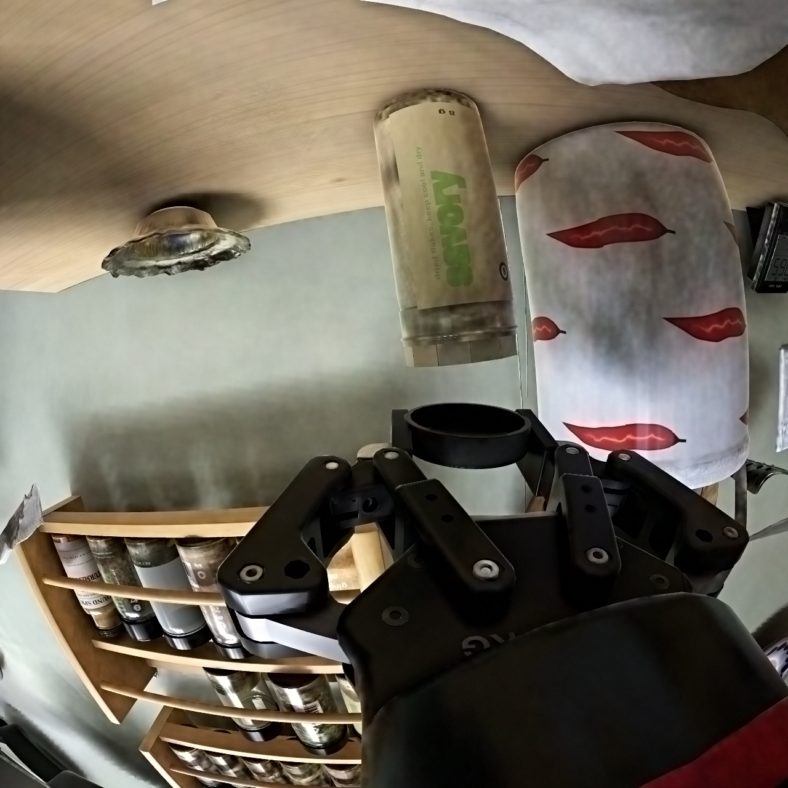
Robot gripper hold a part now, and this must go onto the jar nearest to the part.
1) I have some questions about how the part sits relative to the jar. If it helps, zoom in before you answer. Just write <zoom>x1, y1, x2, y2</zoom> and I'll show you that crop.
<zoom>370, 280, 600, 510</zoom>
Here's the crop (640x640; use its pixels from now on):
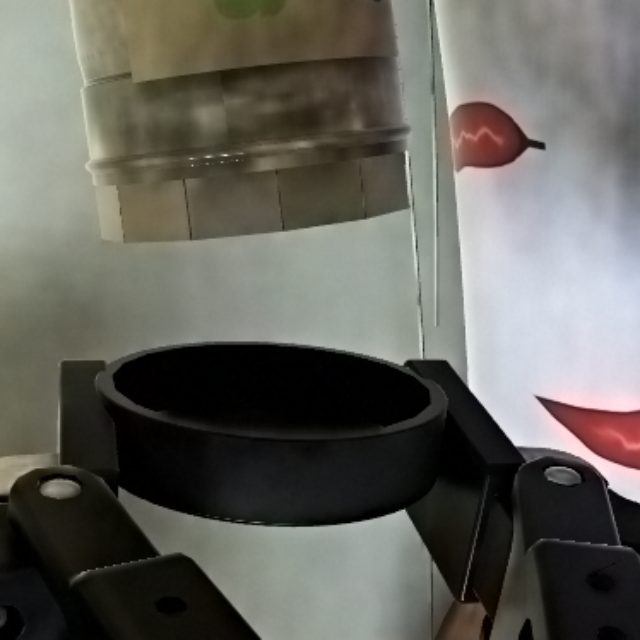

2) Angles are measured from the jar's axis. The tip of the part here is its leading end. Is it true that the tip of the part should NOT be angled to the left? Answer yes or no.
no

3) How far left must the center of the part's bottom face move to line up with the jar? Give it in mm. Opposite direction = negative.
0

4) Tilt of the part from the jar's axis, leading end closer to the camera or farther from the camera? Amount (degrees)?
3° closer

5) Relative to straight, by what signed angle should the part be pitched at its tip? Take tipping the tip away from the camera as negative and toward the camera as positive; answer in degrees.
-3°

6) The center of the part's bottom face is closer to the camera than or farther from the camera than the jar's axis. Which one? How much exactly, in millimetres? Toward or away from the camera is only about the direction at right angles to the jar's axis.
Unclear from this view: somewhere between 10 mm closer and 3 mm farther. A closer look or another angle would help.

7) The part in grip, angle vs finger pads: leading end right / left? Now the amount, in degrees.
0°
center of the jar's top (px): (257, 219)
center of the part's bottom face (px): (272, 383)
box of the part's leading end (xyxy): [96, 340, 446, 440]
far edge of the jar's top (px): (256, 208)
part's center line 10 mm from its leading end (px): (267, 449)
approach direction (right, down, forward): [-0.13, -0.98, -0.15]
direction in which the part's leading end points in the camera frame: [0.02, -0.98, -0.22]
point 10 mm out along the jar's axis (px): (265, 289)
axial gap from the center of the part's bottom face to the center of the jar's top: 23 mm
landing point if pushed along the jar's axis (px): (254, 221)
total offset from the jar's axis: 2 mm
